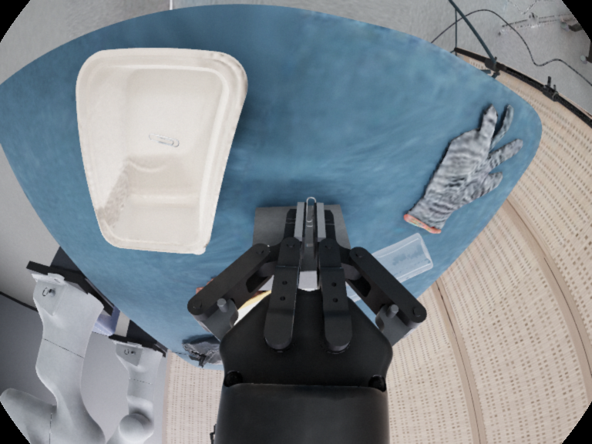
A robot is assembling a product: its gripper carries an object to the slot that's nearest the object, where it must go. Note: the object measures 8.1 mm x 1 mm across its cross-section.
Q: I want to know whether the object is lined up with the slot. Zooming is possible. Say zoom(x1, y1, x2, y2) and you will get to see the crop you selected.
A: zoom(240, 180, 340, 280)
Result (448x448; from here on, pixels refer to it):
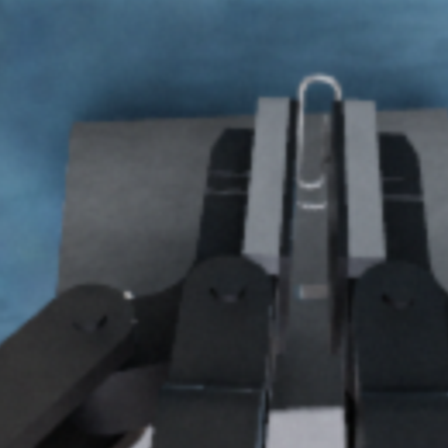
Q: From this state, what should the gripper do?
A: Tilt the object's rear end 3 deg closer to the camera, pivoting on its leading end. Roll it 7 deg counterclockwise, as seen from its rear end. Move the object 4.0 mm right and 2.0 mm farther from the camera. Then guide it straight in.
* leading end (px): [310, 208]
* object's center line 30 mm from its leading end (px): [318, 75]
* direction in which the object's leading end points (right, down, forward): [0.00, 0.72, 0.69]
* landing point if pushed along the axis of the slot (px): [305, 297]
